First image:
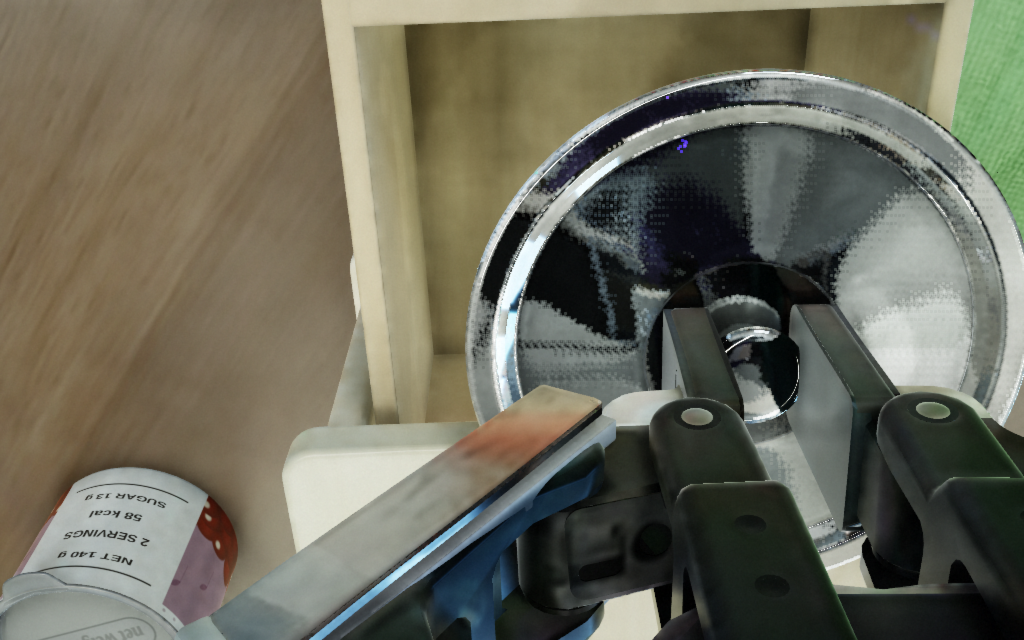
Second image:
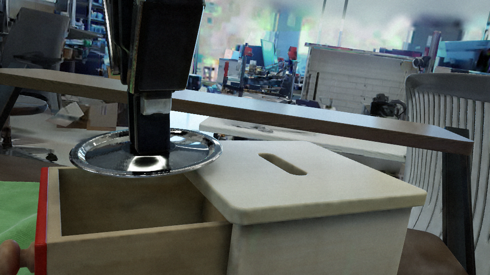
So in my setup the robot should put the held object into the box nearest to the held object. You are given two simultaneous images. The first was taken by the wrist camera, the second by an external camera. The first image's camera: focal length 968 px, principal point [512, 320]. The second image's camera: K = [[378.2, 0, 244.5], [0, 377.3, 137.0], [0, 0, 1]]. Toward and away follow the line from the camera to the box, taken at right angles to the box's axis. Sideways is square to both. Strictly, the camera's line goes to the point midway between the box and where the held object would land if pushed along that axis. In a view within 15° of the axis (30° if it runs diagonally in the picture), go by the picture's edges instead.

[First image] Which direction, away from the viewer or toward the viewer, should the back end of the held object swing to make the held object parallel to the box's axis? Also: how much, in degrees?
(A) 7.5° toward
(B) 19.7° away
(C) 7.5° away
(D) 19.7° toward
C
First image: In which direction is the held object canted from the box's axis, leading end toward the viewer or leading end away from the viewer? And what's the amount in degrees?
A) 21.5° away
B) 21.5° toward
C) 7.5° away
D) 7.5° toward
C
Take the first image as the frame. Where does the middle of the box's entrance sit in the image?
[639, 301]
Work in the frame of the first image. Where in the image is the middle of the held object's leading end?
[740, 348]
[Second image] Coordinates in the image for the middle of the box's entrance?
[155, 191]
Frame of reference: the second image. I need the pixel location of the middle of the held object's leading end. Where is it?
[149, 151]
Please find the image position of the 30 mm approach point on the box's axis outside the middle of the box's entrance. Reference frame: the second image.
[158, 147]
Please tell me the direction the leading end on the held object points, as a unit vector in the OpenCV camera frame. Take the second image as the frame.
[-0.03, 0.96, 0.29]
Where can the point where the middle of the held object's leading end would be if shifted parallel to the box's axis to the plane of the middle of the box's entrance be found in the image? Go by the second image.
[146, 183]
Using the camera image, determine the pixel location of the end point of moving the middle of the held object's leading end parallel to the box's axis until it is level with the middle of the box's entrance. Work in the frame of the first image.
[716, 290]
